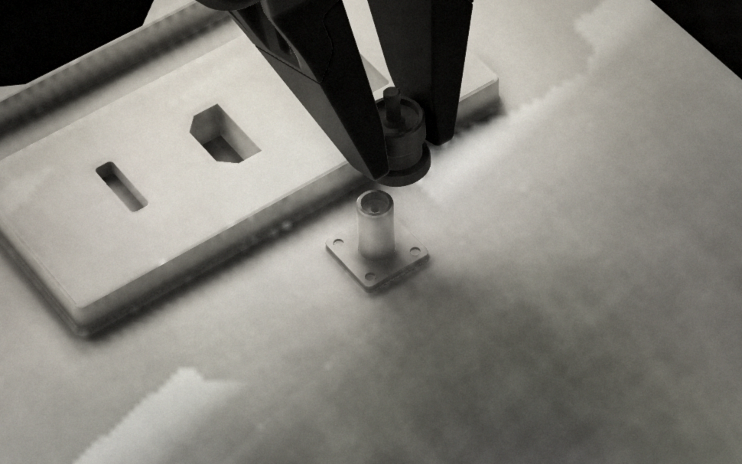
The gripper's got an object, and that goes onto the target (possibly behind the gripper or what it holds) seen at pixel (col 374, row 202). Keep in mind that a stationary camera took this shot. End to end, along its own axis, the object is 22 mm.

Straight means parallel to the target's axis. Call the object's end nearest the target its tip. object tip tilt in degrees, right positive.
2
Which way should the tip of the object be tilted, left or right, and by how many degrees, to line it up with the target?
Left, 2 degrees
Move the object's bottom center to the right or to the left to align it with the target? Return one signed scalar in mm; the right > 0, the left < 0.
-5
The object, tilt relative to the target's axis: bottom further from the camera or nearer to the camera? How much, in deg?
3° nearer
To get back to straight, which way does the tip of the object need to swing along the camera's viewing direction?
Away from the camera
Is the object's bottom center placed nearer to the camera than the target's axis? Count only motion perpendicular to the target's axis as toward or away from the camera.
no
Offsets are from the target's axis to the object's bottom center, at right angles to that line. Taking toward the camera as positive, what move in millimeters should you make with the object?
9 mm
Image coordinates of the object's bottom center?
(397, 164)
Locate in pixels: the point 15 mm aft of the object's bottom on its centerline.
(393, 115)
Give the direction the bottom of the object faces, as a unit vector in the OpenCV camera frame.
[0.07, 0.69, 0.72]
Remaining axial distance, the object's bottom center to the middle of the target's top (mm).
3 mm
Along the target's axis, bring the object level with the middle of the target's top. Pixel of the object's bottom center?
(398, 172)
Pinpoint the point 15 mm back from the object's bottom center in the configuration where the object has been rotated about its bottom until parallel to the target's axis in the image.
(396, 118)
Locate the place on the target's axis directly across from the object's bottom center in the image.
(374, 194)
